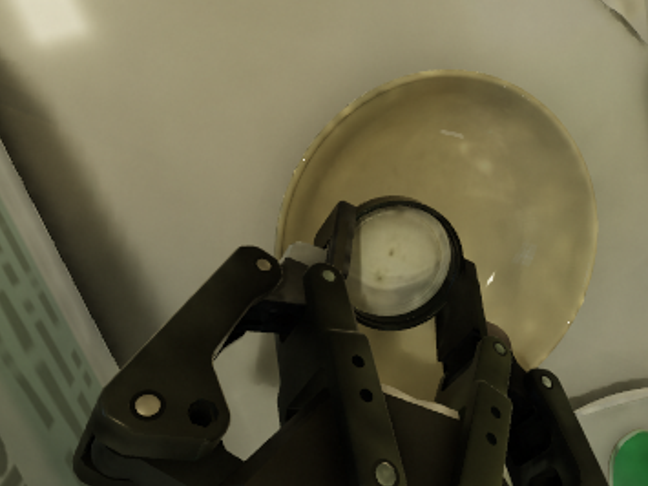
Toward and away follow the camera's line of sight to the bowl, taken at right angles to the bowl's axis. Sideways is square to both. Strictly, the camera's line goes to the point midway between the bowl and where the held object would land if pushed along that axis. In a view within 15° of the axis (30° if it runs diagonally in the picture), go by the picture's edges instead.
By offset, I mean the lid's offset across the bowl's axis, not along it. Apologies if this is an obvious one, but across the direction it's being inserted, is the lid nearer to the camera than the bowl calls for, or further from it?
nearer
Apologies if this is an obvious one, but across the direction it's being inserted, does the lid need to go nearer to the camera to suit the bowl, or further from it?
further
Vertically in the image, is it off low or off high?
Low
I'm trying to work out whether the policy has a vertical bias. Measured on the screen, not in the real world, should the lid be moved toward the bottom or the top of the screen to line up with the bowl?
Top
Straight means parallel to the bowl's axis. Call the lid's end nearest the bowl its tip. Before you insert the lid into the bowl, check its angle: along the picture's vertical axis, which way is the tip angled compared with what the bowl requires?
Up
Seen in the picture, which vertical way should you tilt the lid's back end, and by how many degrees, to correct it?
Up, 6°
